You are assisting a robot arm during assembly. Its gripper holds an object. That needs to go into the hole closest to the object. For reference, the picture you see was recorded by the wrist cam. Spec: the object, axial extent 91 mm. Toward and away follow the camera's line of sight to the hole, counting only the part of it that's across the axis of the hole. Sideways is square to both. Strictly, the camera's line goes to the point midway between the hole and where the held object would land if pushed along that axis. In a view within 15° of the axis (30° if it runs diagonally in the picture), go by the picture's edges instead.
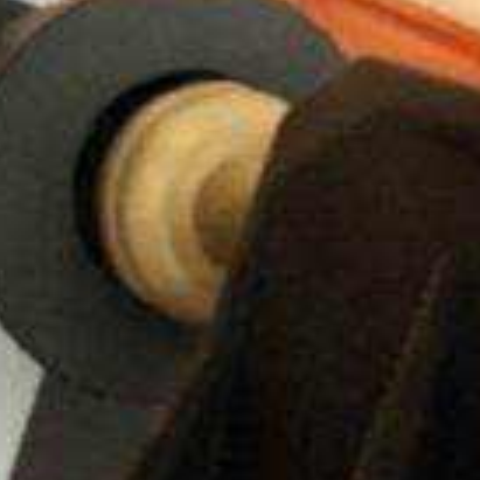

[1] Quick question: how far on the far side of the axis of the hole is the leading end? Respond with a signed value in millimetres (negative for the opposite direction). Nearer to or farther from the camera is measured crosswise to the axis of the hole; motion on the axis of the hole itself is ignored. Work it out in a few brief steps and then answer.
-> Leading end at [209, 199], hole at [196, 192]
Gap along the axis ≈ 1.5 mm
Pushed straight in, it lands at [206, 198]
Its miss has a component of 11.9 px to the far side
Scale that way ≈ 7.4 px/mm
Offset = 11.9 / 7.4 = 1.6 mm
Answer: +1.6
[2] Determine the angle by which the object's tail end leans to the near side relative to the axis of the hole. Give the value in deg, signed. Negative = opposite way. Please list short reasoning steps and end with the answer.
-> If it were straight, the object would be seen about 19° from end-on
It's seen about 24° from end-on
Its tail end leans 24 - 19 = 5° to the far side, so its leading end points to the near side
Answer: -5
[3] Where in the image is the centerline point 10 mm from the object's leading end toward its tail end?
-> [241, 211]
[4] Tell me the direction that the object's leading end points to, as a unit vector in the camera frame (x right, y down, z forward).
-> [-0.54, -0.08, 0.84]
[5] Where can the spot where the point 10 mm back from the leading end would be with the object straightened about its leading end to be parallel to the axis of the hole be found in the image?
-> [235, 210]
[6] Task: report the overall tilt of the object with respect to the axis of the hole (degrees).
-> 5°
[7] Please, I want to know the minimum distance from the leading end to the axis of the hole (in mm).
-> 1.6 mm
